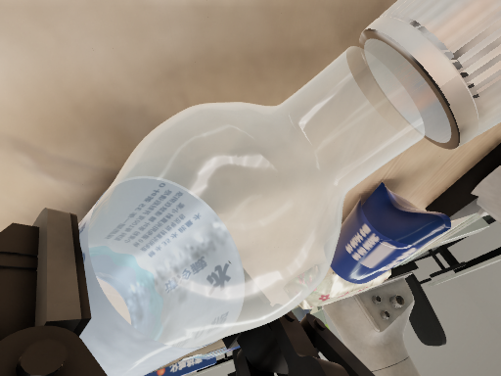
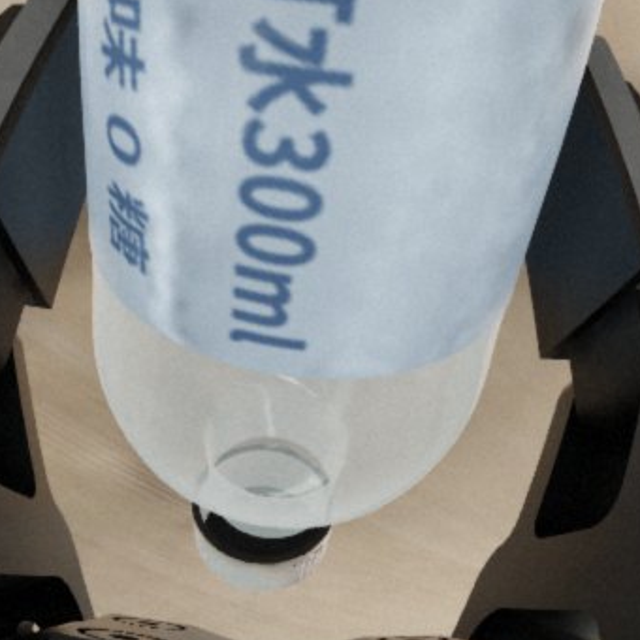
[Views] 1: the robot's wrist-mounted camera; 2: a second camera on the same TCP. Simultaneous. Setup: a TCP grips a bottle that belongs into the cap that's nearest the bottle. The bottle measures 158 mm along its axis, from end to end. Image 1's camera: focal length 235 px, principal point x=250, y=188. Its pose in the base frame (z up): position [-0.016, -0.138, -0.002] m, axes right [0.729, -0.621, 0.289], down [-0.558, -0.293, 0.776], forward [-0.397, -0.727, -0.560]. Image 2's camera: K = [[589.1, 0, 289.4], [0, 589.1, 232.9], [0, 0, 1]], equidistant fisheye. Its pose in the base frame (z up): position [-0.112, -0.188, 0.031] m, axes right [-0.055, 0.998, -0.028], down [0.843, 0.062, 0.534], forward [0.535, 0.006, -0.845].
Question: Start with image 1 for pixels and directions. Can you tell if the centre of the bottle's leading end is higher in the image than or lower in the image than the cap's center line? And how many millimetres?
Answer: 2.4 mm higher
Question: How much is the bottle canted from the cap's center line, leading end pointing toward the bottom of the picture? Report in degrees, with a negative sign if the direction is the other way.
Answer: -1
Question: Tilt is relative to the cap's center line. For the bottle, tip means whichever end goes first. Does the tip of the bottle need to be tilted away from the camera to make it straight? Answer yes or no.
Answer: no
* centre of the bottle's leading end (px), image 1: x=382, y=95
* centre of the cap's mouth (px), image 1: x=403, y=92
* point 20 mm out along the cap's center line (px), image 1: x=325, y=150
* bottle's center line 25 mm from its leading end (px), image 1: x=293, y=163
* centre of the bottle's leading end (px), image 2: x=270, y=485
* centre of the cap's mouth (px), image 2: x=263, y=500
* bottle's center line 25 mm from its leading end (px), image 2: x=279, y=416
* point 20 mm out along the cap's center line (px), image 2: x=265, y=446
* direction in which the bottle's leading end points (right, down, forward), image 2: [-0.09, 0.81, 0.58]
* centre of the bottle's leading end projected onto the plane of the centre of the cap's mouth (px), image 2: x=269, y=493
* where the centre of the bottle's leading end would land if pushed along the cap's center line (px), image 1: x=396, y=84
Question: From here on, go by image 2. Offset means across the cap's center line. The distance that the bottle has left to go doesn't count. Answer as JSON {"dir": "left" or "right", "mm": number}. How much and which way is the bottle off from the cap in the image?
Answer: {"dir": "right", "mm": 1.3}
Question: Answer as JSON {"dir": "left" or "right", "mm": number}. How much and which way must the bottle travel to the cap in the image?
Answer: {"dir": "left", "mm": 1.3}
